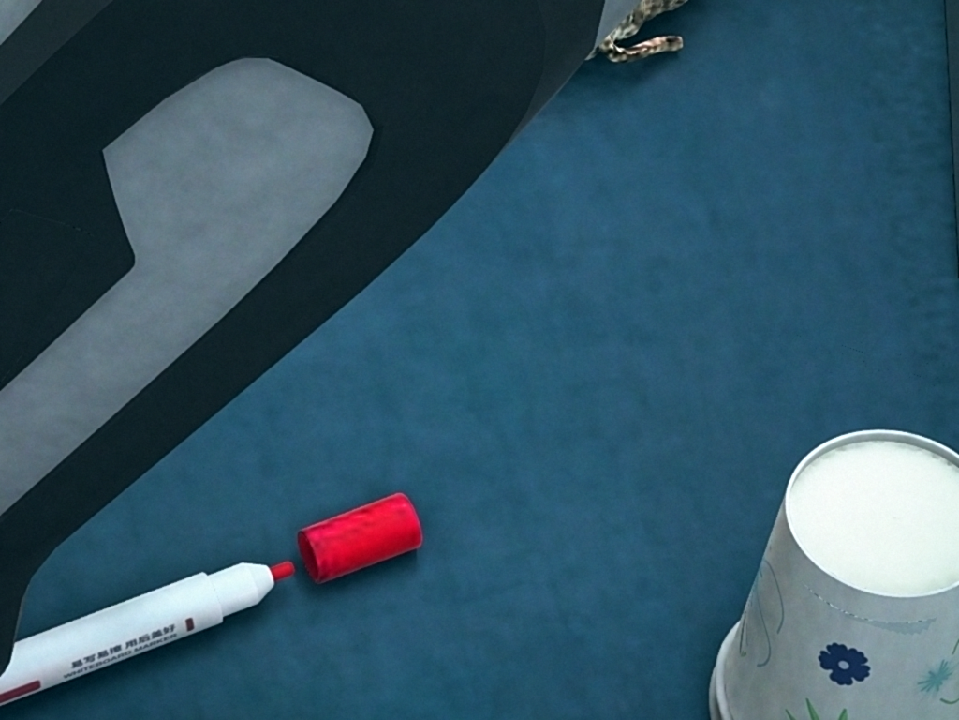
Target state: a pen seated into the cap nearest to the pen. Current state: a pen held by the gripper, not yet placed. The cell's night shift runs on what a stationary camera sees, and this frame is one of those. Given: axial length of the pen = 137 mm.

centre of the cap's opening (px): (308, 557)
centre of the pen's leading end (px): (293, 567)
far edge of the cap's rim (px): (303, 559)
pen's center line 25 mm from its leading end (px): (209, 598)
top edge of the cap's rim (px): (299, 534)
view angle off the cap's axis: 76 degrees
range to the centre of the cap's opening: 86.8 cm
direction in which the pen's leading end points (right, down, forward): [0.89, -0.32, 0.32]
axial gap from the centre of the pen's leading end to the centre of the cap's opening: 6 mm
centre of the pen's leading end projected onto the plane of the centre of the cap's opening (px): (311, 560)
